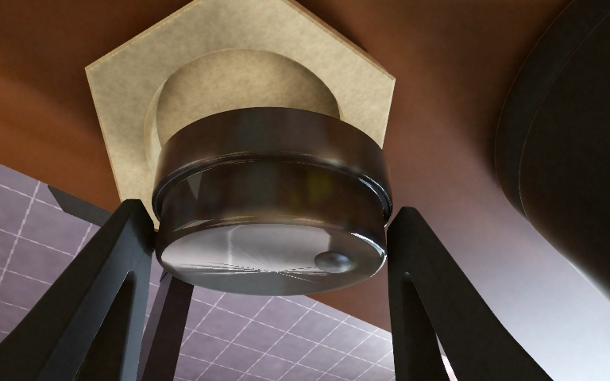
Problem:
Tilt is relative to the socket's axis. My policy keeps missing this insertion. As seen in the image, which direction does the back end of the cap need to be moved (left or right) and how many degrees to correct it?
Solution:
Right, 2 degrees
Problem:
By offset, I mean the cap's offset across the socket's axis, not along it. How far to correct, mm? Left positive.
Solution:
8.0 mm
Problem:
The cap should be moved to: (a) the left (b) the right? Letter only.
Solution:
a
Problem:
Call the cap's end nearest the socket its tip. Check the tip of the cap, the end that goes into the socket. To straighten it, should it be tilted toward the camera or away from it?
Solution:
Away from it
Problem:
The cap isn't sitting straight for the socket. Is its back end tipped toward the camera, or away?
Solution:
Away
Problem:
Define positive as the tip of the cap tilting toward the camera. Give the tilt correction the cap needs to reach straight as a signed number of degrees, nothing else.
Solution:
-27
